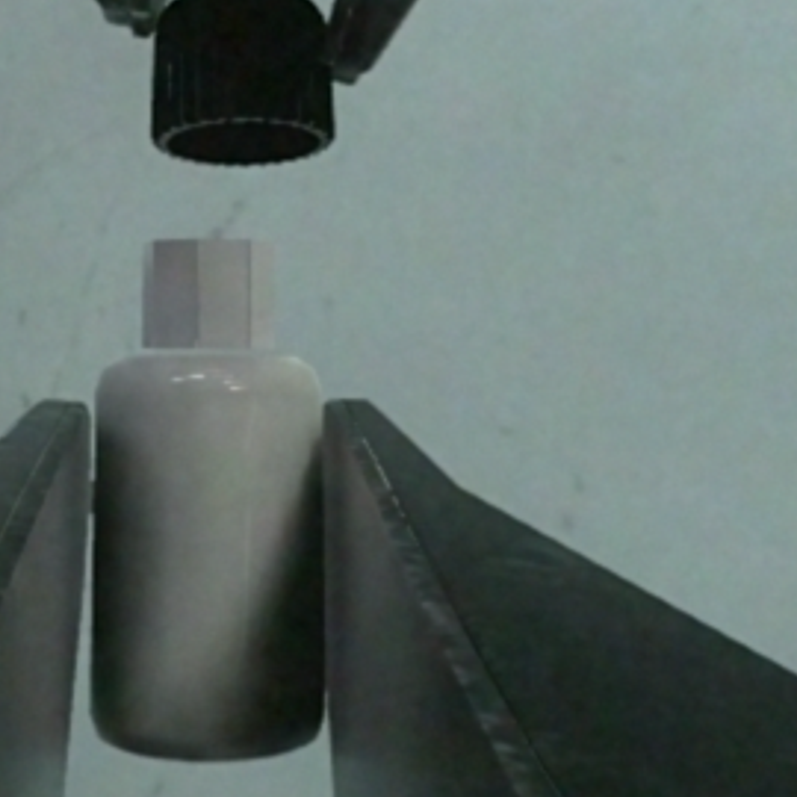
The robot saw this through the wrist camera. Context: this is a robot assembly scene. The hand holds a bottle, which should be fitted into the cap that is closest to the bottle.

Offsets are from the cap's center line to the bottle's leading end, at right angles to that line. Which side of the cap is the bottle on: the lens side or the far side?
the far side
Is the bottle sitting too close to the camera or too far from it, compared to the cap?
Too far
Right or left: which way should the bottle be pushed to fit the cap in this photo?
It should be pushed to the right.
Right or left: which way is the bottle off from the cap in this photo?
It's off to the left.
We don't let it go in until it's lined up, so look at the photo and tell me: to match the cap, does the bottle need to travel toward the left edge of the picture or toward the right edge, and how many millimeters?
Toward the right edge, 3.1 mm
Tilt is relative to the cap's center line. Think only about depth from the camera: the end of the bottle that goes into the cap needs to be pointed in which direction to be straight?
Away from the camera
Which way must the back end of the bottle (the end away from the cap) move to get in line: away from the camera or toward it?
Toward it
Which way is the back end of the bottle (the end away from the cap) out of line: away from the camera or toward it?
Away from the camera
